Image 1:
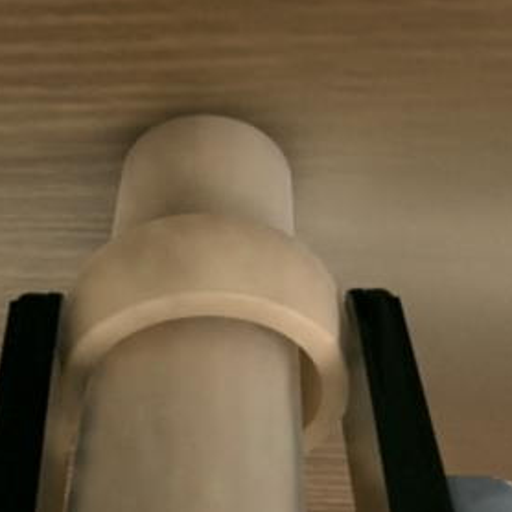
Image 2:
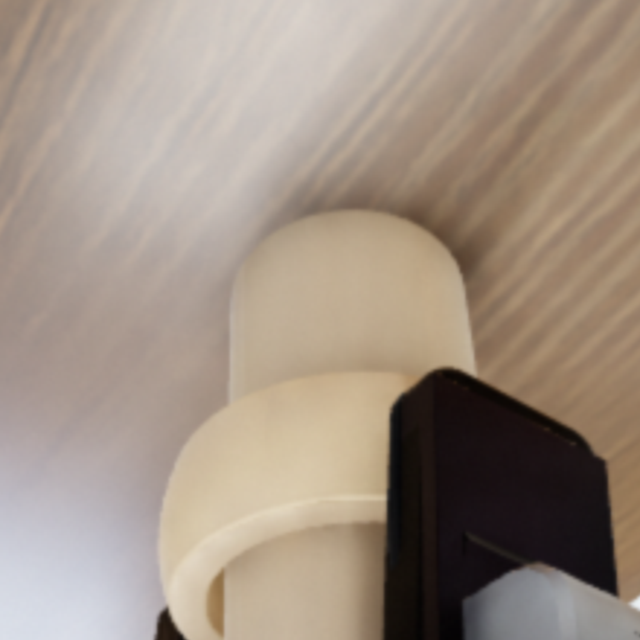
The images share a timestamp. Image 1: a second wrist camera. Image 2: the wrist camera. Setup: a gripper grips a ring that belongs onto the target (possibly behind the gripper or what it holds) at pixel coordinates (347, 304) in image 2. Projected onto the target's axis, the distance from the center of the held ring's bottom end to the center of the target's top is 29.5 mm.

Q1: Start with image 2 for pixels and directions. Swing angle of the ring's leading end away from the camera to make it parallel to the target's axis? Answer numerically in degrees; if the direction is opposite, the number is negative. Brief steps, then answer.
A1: Leading end at (353, 485)
10 mm back along its center line: (356, 560)
If it were straight, that would be at (357, 556)
The difference has a component of 4.0 px away from the camera
At about 5.51 px/mm, that's 4.0 / 5.51 = 0.7 mm
Its back end leans asin(0.7 / 10) = 4° that way, so its leading end points towards the camera
=> 4
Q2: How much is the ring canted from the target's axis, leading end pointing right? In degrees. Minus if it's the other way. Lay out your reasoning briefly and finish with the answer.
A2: Leading end at (353, 485)
10 mm back along its center line: (356, 560)
If it were straight, that would be at (357, 556)
The difference has a component of 1.1 px left
At about 9.29 px/mm, that's 1.1 / 9.29 = 0.1 mm
Its back end leans asin(0.1 / 10) = 1° that way, so its leading end points right
=> 1
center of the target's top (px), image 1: (206, 182)
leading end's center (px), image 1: (202, 312)
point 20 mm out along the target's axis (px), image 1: (201, 265)
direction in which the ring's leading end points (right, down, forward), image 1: [-0.02, -0.60, 0.80]
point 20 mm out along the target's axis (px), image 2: (354, 421)
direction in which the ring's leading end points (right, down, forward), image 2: [-0.01, -0.83, 0.55]
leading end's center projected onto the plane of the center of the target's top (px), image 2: (342, 306)
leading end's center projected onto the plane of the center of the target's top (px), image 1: (209, 183)
